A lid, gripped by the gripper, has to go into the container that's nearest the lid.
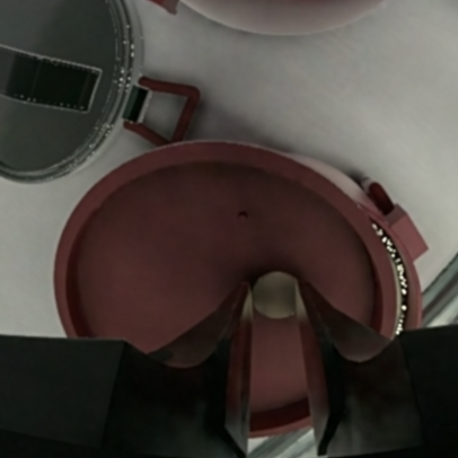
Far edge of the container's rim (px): [253, 427]
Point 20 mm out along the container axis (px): [270, 361]
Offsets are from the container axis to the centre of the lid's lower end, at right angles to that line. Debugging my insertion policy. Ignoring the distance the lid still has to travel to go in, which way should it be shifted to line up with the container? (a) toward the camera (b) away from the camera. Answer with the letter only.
b
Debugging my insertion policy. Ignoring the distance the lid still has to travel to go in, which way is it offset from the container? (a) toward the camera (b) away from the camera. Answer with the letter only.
a
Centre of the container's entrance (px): [271, 334]
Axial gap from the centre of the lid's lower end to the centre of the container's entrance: 3.8 mm
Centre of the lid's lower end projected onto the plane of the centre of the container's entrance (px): [222, 303]
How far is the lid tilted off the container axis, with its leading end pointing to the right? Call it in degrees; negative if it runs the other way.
-1
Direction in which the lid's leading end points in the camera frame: [0.01, -0.39, 0.92]
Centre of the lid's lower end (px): [220, 308]
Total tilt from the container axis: 1 degree
